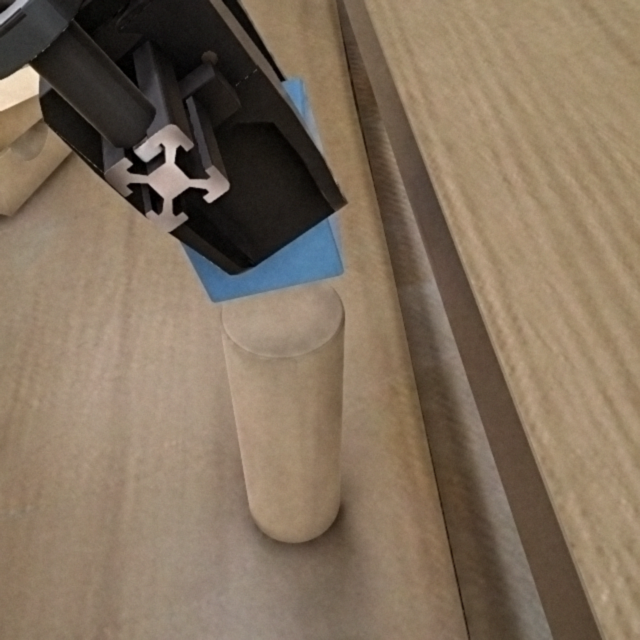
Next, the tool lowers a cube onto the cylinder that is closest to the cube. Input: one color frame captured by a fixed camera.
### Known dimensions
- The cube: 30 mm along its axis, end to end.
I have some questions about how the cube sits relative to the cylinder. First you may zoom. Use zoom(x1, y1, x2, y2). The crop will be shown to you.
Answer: zoom(160, 180, 420, 440)
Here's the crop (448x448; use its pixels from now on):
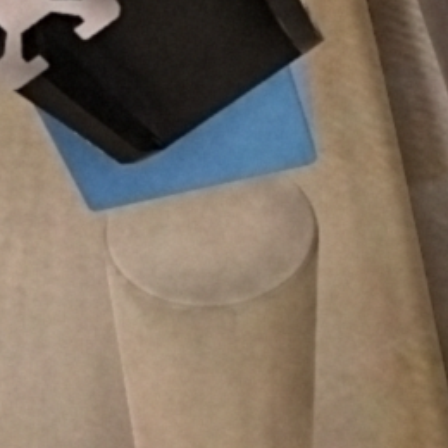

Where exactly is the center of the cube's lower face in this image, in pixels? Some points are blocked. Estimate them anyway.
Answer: [201, 115]

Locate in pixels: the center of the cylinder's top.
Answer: [210, 225]

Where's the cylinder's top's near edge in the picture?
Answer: [216, 308]

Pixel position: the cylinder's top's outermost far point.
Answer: [205, 151]

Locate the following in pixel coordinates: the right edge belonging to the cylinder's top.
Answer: [318, 218]

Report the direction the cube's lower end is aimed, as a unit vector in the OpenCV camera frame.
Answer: [0.25, 0.65, 0.72]

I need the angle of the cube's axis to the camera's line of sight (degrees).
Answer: 51°

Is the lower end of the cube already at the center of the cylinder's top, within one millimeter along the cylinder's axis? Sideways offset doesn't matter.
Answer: no

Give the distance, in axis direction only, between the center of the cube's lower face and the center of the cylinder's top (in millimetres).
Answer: 20 mm

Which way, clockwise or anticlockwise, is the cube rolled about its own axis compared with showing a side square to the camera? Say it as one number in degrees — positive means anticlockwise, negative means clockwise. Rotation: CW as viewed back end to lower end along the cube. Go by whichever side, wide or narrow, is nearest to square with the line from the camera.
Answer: -14

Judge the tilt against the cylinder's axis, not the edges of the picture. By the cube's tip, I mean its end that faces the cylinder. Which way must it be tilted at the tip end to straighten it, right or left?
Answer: left

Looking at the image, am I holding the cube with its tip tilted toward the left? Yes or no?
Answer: No

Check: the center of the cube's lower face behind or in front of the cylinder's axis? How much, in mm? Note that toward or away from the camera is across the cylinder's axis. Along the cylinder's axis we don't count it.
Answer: 0 mm

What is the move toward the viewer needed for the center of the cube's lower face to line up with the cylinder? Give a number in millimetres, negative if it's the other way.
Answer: 0
